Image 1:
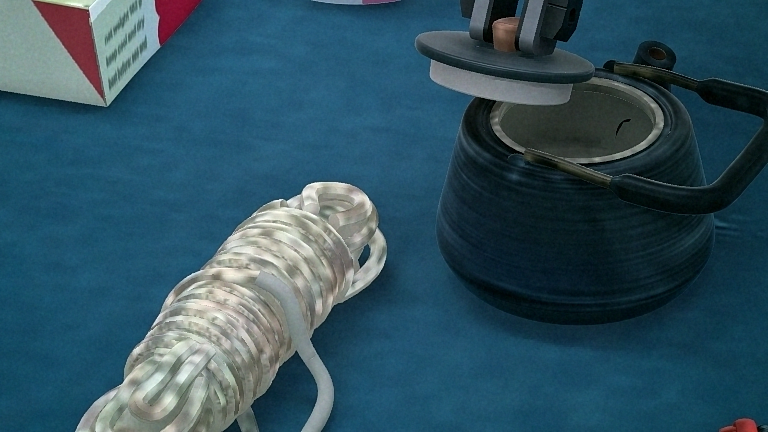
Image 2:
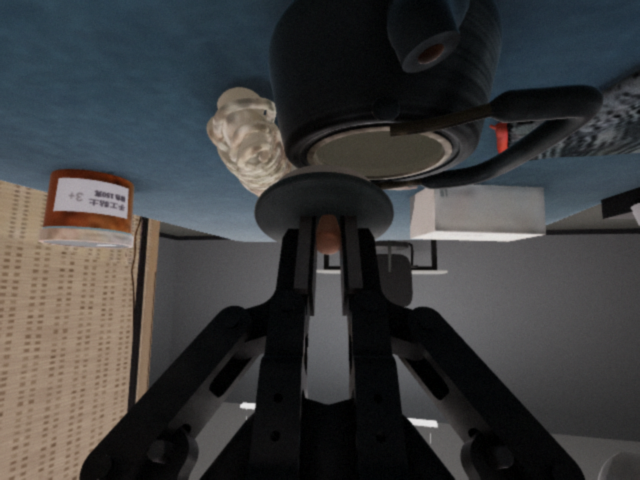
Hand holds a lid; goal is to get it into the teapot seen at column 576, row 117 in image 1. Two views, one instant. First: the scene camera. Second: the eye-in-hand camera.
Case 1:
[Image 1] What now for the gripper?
Swing the lid's back end 9 degrees to the left and 19 degrees toward the viewer, pivoting on its leading end. Shift the lid 27 mm to the right and 4 mm away from the viewer. Then push it straight in.
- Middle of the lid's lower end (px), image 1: (499, 88)
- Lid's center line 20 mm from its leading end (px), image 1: (509, 30)
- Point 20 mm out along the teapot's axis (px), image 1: (578, 66)
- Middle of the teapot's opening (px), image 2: (377, 159)
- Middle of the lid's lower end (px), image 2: (324, 198)
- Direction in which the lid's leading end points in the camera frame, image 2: [0.01, -0.88, 0.47]
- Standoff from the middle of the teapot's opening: 14 mm
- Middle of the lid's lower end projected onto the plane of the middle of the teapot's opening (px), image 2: (324, 170)
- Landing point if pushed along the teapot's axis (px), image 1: (499, 122)
